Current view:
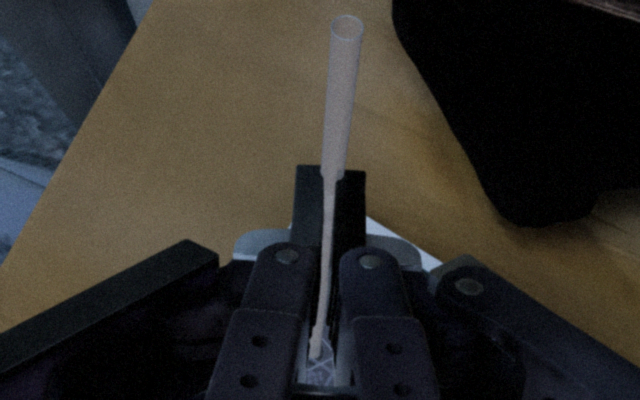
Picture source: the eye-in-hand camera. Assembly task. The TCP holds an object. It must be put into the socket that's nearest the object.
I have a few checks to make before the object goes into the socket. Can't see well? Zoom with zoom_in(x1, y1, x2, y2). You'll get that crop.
zoom_in(260, 280, 360, 380)
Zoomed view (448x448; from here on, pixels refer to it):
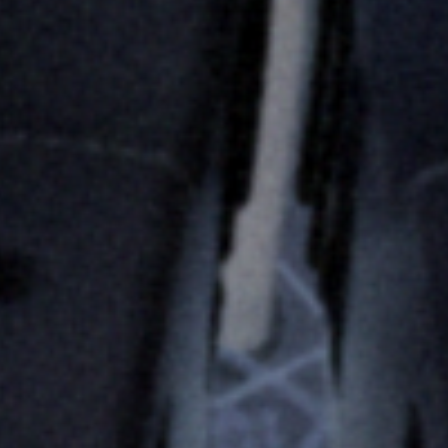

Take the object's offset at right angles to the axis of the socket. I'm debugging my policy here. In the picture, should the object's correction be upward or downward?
Upward

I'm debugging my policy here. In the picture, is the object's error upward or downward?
Downward

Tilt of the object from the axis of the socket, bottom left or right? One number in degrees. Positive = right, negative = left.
0

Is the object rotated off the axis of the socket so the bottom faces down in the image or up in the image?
Down

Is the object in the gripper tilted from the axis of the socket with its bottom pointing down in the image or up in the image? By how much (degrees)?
Down, 14°

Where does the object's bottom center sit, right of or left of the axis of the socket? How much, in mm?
0 mm
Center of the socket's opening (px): (239, 309)
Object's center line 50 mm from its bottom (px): (259, 135)
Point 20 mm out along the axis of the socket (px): (246, 296)
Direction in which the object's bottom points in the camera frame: [-0.04, 0.48, 0.88]
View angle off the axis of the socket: 4°
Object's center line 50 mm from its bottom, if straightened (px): (259, 285)
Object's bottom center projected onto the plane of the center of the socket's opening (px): (239, 320)
